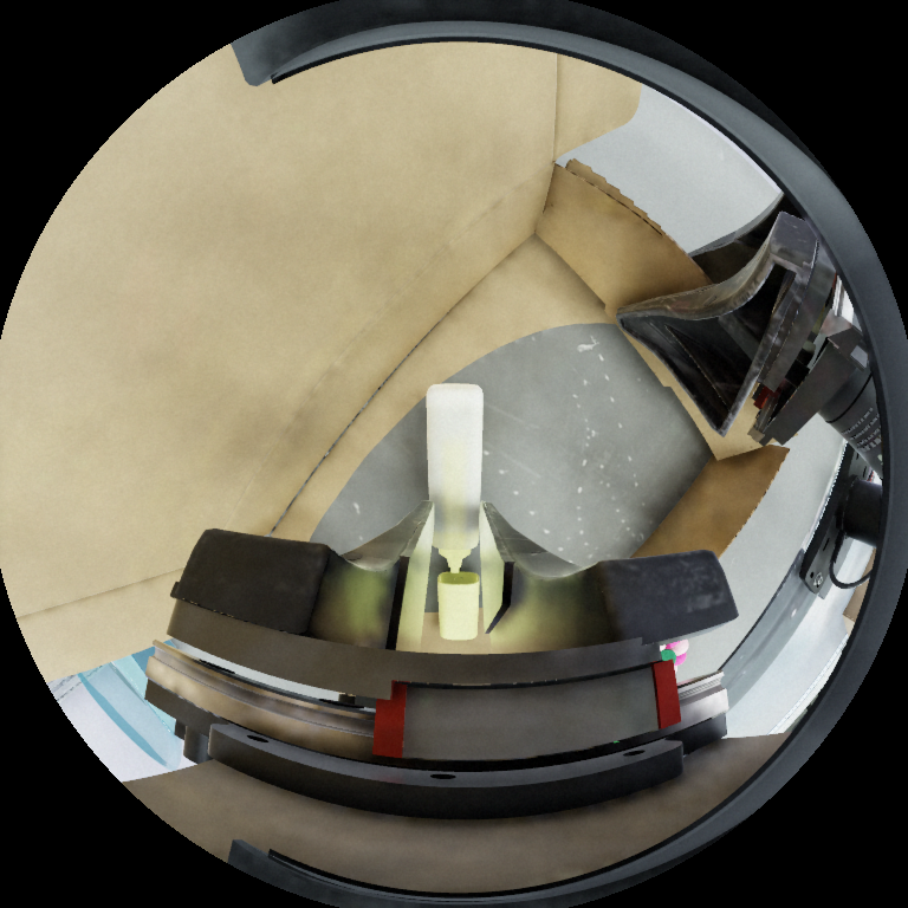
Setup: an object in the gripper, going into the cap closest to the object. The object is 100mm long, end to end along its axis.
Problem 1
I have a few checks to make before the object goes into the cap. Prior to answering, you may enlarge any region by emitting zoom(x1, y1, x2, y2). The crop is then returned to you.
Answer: zoom(400, 500, 520, 620)
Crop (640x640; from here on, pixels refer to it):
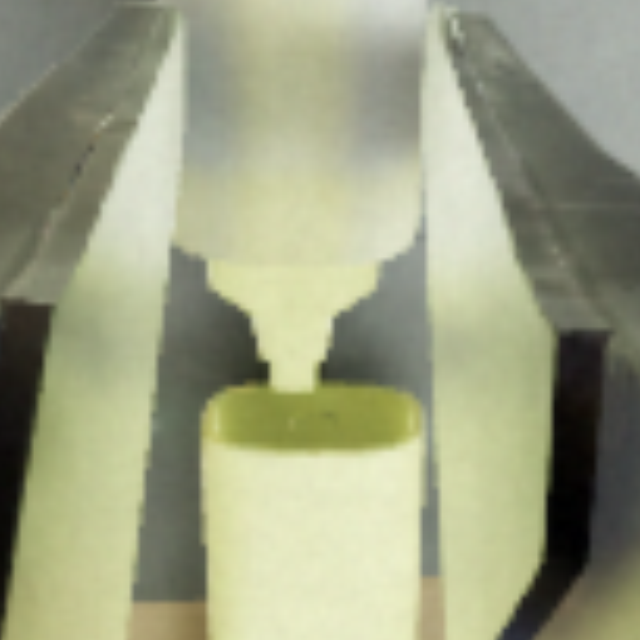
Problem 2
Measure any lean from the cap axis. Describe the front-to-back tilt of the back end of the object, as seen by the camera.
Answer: Leaning toward the camera
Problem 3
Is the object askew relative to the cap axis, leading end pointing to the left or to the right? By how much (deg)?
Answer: 0°
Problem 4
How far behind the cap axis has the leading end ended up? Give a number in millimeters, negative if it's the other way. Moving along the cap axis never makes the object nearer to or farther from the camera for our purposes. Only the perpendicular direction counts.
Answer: -6
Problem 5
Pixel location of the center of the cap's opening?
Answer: [313, 417]
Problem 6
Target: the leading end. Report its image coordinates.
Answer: [292, 386]
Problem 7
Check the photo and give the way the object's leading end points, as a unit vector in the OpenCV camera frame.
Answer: [0.00, 0.92, 0.40]
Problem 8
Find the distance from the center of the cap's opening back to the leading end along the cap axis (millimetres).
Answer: 7
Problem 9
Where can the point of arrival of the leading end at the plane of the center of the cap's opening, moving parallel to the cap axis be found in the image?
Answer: [293, 445]
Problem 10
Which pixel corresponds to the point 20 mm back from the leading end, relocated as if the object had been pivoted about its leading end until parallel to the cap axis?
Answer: [291, 207]
